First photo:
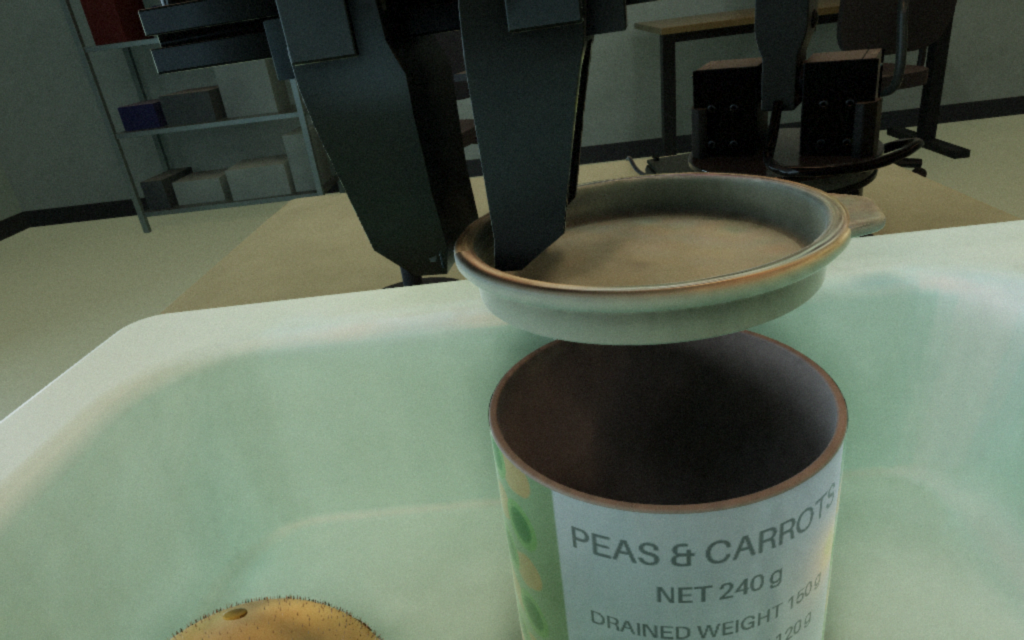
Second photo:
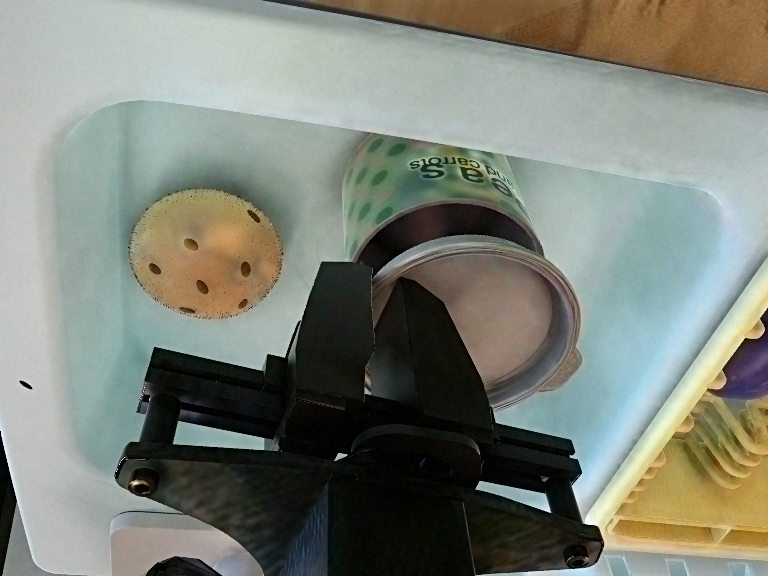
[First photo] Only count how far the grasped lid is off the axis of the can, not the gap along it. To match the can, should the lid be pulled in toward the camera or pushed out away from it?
Pulled in

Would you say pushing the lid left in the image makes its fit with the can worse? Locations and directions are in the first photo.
Yes

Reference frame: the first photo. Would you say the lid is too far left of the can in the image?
Yes

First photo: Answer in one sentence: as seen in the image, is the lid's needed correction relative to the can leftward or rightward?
Its needed correction is rightward.
